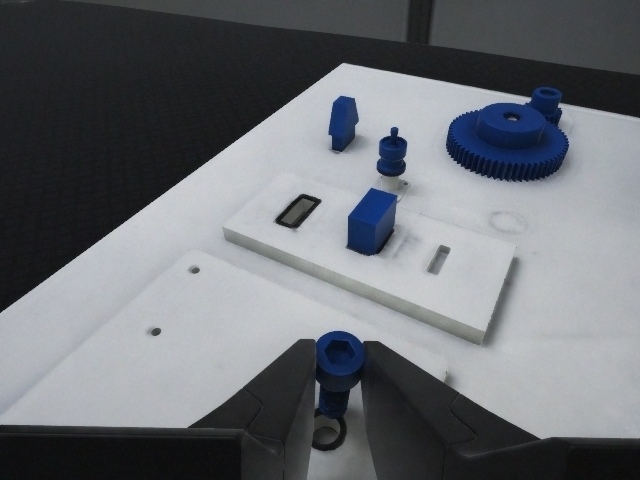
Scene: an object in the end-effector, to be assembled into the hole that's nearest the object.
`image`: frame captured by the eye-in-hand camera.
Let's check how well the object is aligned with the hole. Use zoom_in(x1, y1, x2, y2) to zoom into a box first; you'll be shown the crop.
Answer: zoom_in(230, 330, 380, 480)
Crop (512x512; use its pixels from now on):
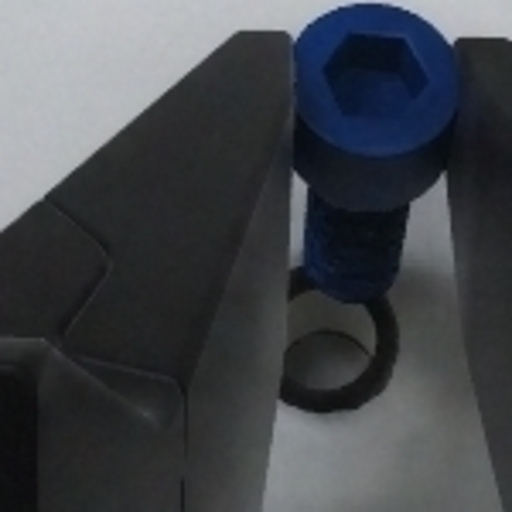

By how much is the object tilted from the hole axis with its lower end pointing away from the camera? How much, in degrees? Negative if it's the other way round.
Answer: 1

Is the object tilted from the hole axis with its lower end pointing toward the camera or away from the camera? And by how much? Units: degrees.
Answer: 1 deg away

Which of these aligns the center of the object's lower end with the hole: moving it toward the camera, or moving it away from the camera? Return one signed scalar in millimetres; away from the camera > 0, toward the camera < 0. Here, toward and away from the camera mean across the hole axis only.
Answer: -3.9

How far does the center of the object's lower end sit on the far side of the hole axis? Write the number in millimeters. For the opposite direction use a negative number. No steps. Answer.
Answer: 3.9

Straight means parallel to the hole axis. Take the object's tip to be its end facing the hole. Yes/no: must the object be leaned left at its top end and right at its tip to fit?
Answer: yes

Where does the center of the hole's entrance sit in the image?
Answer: (323, 336)

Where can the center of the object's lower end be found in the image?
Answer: (350, 259)

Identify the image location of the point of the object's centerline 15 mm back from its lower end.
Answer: (362, 167)

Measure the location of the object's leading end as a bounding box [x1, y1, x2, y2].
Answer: [302, 213, 399, 307]

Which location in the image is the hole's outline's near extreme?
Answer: (325, 390)

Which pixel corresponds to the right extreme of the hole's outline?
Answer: (376, 334)

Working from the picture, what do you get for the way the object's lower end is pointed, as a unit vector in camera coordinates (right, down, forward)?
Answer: [-0.04, 0.73, 0.68]

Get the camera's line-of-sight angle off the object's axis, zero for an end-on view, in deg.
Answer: 26

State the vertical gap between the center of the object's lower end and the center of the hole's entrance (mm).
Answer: 5.4

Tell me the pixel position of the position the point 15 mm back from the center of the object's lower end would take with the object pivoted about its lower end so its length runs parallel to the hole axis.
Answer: (348, 166)
